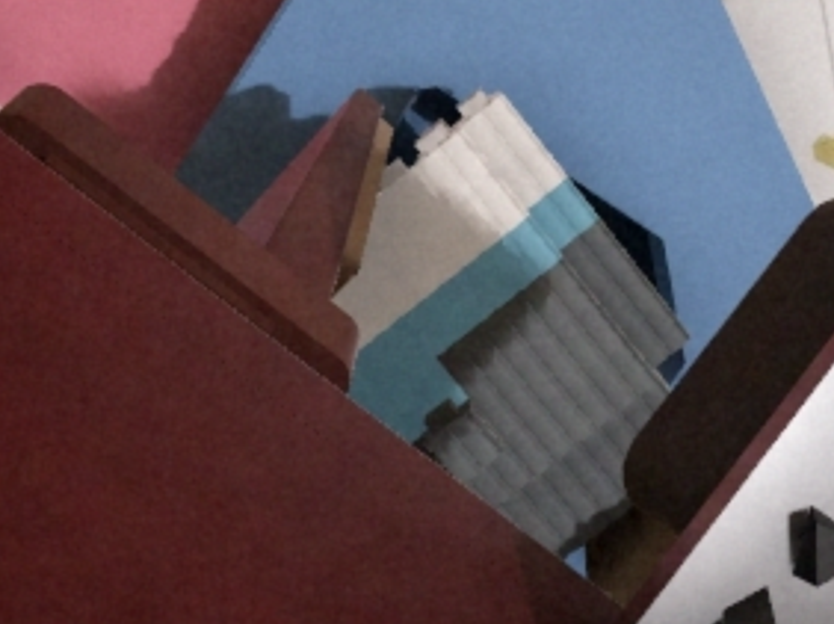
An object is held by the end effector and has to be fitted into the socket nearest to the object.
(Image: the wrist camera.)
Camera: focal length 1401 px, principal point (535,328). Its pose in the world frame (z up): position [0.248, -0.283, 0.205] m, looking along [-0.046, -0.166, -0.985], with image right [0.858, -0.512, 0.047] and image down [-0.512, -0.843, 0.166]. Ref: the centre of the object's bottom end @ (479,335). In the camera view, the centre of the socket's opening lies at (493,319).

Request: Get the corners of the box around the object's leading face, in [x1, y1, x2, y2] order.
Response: [267, 90, 668, 561]
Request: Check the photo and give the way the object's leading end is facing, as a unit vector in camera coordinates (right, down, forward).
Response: [-0.06, -0.19, 0.98]
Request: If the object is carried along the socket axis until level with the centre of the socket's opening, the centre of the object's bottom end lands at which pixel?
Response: (478,323)
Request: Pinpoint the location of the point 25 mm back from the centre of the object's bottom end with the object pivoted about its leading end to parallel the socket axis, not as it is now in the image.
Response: (481,376)
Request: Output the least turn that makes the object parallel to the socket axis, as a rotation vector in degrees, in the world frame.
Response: [-1, 0, 0]
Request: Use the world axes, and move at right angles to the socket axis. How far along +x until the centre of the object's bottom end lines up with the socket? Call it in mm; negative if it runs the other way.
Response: 1.8
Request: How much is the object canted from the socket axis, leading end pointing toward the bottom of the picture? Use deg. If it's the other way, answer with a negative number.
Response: -1
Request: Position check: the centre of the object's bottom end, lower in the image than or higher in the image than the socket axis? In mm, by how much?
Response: lower, 0.5 mm
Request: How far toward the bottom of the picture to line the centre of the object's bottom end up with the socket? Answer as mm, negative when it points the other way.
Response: -0.5
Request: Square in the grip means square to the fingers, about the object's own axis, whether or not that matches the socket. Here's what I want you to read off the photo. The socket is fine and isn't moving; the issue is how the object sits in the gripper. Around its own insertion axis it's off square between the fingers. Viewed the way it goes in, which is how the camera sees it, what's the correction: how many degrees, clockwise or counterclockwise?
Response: 11 degrees counterclockwise
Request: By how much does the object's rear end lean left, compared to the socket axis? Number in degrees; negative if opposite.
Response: -1
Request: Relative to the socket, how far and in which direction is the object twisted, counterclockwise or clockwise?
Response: It's twisted 18° clockwise.
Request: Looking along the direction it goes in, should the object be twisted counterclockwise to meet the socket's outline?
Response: Yes.
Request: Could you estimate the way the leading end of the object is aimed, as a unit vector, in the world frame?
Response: [0.00, 0.02, -1.00]
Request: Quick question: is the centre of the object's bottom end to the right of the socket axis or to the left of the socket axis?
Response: left
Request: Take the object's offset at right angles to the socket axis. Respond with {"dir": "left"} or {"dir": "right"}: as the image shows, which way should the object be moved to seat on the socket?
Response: {"dir": "right"}
